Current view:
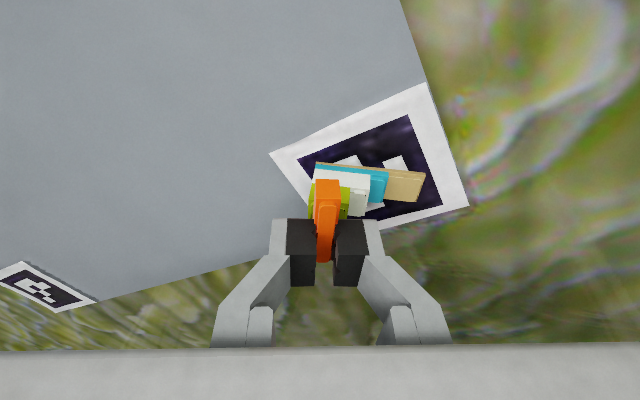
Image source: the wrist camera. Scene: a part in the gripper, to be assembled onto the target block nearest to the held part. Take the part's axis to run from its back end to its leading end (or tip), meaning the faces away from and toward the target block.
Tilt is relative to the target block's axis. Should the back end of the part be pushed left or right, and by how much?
Left, 9°
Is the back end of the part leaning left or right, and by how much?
Right, 9°
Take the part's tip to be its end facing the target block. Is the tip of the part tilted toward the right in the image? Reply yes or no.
no
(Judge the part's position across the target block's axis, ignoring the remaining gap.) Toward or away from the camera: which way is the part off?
Toward the camera
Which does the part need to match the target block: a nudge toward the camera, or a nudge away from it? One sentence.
It needs a nudge away from the camera.
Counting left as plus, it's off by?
1.6 mm
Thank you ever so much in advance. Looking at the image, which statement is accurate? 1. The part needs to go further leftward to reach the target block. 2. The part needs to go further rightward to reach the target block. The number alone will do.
2
